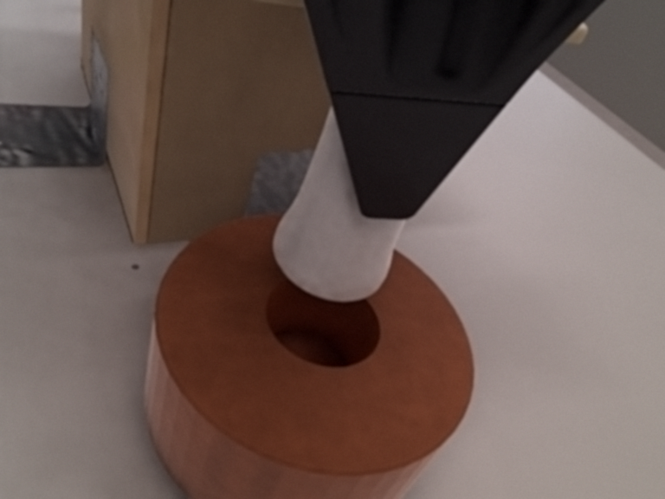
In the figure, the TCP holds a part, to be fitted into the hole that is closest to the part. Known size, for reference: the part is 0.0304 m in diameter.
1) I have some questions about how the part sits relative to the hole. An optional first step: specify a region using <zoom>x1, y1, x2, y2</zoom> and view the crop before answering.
<zoom>170, 120, 460, 410</zoom>
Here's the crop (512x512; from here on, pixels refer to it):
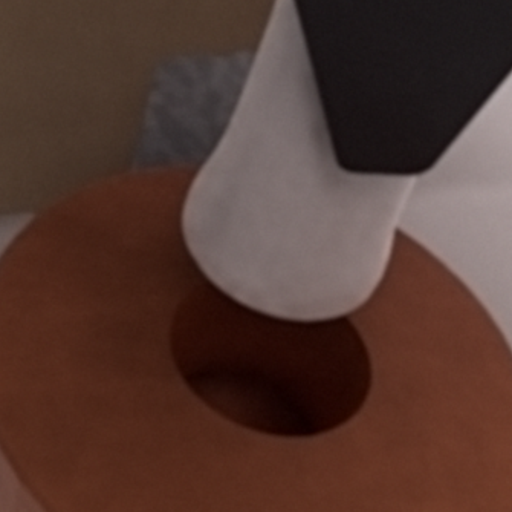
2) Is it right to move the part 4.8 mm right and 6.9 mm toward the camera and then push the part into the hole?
No. Swing the part's upper end 2° left, pivoting on its leading end. Then make that move, and slide it straight in.
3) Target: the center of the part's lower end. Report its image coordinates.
(279, 246)
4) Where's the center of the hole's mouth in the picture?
(272, 349)
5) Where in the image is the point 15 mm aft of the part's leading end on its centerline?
(313, 171)
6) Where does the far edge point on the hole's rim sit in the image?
(297, 283)
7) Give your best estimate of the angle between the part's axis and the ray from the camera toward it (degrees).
49
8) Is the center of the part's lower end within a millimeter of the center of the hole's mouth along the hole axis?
no
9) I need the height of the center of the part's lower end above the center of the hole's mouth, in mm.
13.5
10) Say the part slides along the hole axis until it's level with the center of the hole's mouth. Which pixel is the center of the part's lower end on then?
(255, 307)
